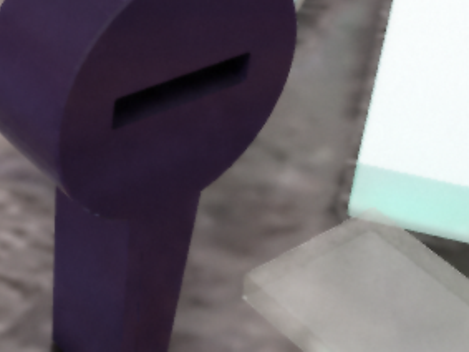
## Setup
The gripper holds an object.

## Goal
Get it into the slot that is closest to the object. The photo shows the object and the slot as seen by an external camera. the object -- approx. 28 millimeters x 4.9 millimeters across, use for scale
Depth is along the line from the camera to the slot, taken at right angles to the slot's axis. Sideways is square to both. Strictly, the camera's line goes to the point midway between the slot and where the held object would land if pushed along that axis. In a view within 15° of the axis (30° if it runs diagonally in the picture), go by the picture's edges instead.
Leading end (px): [308, 250]
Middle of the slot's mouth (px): [182, 90]
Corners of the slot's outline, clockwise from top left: [114, 99], [250, 51], [245, 81], [111, 130]
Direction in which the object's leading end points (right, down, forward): [-0.59, -0.44, 0.67]
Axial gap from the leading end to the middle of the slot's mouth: 3.43 cm
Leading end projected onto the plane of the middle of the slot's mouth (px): [173, 138]
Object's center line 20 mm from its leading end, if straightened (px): [396, 323]
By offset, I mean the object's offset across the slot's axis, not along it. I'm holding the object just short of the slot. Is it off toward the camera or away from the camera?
It's off away from the camera.
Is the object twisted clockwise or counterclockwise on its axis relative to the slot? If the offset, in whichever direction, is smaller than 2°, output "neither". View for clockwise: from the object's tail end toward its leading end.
Counterclockwise
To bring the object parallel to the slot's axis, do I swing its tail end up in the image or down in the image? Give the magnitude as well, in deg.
Down, 0.5°
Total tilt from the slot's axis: 0.5°
